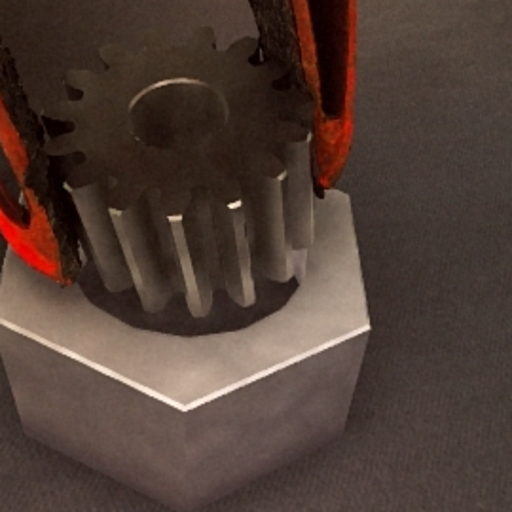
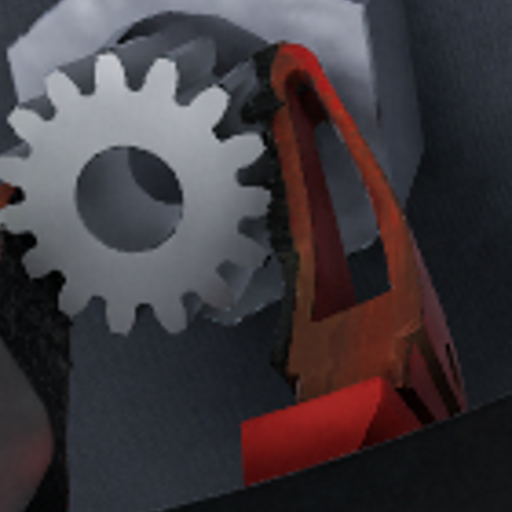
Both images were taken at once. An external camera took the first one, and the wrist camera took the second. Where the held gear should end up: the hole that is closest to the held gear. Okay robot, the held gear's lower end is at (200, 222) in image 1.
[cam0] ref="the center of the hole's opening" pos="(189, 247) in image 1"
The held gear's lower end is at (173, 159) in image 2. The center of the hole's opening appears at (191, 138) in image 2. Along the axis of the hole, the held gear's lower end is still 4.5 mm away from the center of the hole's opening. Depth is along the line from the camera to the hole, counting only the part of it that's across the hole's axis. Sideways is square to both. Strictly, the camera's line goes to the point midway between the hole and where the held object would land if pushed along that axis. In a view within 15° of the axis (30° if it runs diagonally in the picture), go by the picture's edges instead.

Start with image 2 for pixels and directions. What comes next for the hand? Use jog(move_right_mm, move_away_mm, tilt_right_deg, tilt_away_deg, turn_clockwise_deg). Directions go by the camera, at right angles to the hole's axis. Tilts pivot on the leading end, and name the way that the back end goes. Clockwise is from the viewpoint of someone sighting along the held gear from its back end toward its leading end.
jog(-0.2, -2.6, 1, 12, 0)
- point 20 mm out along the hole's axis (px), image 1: (189, 156)
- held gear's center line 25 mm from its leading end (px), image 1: (177, 114)
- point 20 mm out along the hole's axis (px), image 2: (145, 186)
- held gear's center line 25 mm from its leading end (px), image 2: (128, 199)
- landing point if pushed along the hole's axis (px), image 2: (183, 149)
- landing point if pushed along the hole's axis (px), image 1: (200, 241)
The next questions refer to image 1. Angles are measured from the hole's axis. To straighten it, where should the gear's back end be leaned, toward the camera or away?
It should be leaned away from the camera.
